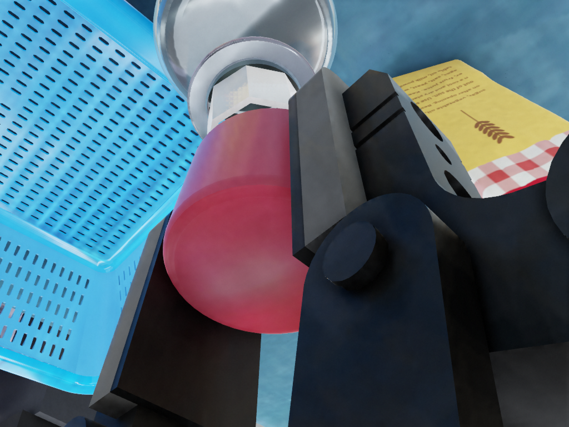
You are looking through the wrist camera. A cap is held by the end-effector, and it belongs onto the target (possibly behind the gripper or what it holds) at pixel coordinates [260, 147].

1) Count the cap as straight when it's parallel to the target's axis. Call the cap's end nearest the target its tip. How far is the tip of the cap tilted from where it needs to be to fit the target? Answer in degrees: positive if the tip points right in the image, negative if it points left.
+9°

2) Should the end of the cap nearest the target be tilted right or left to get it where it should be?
left

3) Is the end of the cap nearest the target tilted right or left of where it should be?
right

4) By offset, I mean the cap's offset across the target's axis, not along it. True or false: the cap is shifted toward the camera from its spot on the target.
True

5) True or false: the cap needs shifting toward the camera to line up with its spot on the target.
False

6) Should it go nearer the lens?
No

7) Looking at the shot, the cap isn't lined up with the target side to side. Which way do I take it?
Left

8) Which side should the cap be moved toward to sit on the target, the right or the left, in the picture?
left

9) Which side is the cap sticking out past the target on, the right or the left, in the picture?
right
